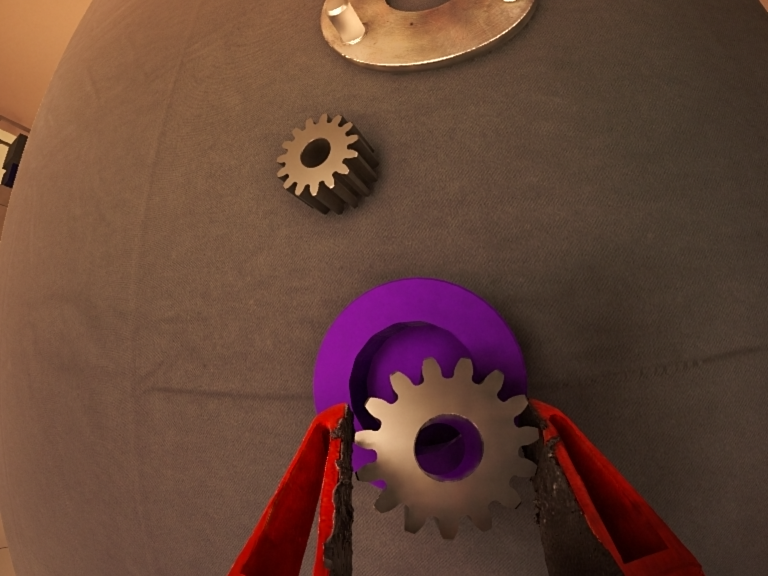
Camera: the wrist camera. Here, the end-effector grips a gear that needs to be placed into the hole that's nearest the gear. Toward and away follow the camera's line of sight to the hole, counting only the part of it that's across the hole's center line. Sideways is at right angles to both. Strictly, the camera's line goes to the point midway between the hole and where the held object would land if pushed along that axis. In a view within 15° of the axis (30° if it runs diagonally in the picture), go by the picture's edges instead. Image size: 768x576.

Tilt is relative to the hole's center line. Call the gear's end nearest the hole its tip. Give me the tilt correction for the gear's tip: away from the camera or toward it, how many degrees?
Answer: Toward the camera, 21.2°

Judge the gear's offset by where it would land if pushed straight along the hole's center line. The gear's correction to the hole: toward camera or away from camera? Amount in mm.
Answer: Away from camera, 1.3 mm.

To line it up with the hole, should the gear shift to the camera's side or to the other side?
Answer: the other side

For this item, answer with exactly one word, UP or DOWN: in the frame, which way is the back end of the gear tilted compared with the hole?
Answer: UP

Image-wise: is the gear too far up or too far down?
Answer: Too far down

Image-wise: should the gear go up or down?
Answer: Up
